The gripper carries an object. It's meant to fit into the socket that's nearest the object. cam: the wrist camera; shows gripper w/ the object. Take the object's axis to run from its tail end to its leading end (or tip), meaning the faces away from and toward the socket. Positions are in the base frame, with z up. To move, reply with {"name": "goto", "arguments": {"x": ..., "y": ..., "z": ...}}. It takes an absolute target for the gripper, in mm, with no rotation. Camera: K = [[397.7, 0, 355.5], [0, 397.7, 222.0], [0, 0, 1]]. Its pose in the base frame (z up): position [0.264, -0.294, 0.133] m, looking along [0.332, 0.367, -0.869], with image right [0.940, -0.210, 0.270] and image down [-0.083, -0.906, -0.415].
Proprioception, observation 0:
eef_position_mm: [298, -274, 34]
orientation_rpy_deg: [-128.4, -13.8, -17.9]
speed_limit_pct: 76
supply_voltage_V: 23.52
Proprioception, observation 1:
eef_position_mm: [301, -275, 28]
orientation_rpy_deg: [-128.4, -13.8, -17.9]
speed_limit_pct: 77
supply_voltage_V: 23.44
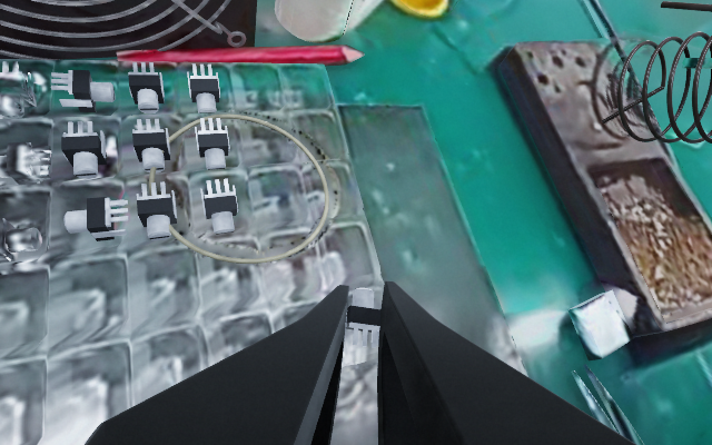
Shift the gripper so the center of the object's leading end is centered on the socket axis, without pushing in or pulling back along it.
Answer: {"name": "goto", "arguments": {"x": 307, "y": -273, "z": 28}}
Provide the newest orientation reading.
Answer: [-128.4, -13.8, -17.9]
